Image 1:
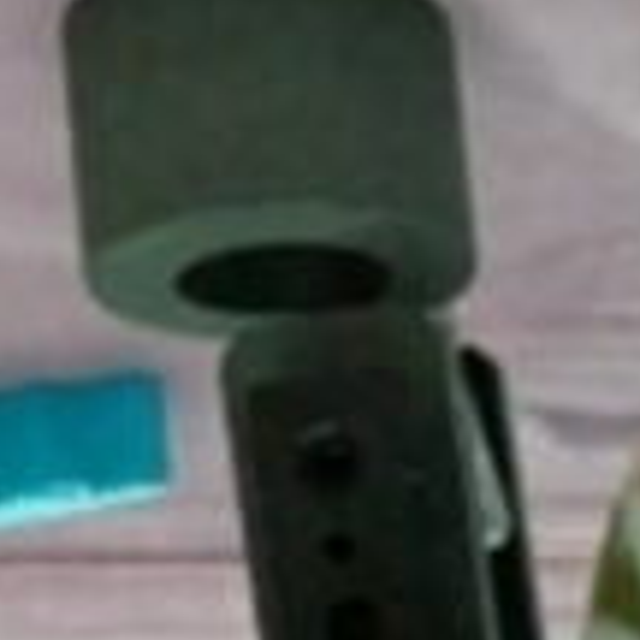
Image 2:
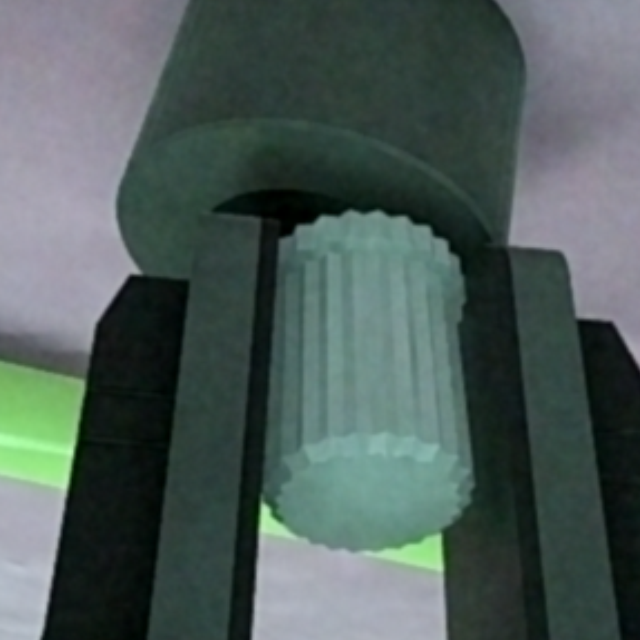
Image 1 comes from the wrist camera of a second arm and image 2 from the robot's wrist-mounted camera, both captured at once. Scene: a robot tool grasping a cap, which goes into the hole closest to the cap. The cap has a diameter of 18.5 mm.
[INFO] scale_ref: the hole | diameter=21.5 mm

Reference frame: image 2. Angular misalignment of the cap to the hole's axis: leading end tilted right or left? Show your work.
Leading end at (360,284)
20 mm back along its center line: (367,469)
If it were straight, that would be at (320,484)
The difference has a component of 40.6 px right
At about 12.48 px/mm, that's 40.6 / 12.48 = 3.3 mm
Its tail end leans asin(3.3 / 20) = 9° that way, so its leading end points left
Final answer: Left
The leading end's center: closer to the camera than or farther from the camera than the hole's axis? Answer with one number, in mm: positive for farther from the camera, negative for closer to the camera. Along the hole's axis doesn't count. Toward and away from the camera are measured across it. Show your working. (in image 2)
Image 2: leading end at (360,284), hole at (307,260)
Image 1: leading end at (366,340), hole at (285,281)
Let g be the gap along the axis, d the offset away from image 2's camera, and s the offset to the right in image 2
s ≈ 5.5 mm
In image 2 it looks 1.0 mm out along the axis: 0.82 g + 0.57 d - 0.02 s = 1.0
In image 1 it looks 7.4 mm across the axis (right is positive): -0.95 d + 0.3 s = 7.4
Solving: g = 5.6 mm, d = -6.1 mm
Final answer: -6.1
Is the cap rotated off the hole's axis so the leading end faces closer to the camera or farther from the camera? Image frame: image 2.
Farther
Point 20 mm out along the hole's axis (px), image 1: (304,474)
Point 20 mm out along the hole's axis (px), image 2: (263,441)
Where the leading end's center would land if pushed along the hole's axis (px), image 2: (370,237)
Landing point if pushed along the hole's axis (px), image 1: (360,289)
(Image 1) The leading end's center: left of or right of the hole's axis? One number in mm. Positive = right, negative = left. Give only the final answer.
+7.3
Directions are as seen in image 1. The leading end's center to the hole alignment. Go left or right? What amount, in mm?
Left, 7.3 mm
